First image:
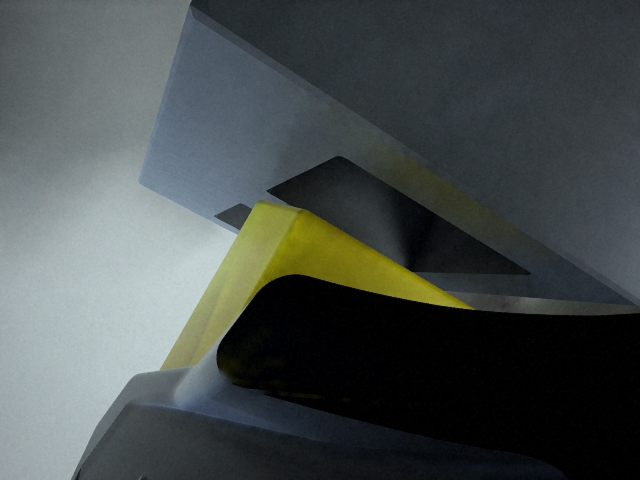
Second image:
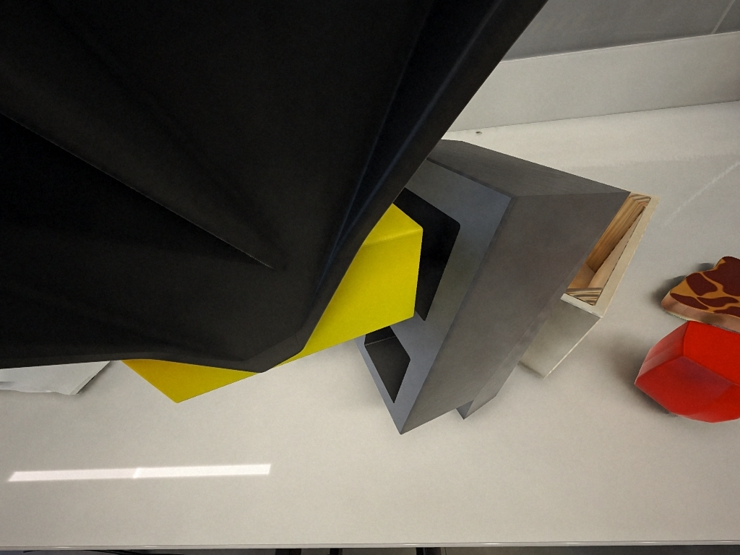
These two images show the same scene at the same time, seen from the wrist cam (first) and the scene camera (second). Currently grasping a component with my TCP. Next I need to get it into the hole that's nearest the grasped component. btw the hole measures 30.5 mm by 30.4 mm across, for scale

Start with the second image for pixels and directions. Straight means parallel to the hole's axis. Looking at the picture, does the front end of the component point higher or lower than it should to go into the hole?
higher
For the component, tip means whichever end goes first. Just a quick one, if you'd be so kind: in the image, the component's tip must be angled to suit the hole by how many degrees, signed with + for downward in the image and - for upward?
+8°
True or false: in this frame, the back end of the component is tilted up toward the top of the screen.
False
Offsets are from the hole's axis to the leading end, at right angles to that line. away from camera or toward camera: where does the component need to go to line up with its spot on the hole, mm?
toward camera, 1.5 mm
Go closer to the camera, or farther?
Closer.
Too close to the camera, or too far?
Too far.
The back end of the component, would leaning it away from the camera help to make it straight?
No
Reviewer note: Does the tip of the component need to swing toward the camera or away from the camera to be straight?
The tip needs to swing 7° away from the camera.
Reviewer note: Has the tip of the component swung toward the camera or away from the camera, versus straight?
The tip has swung 7° toward the camera.
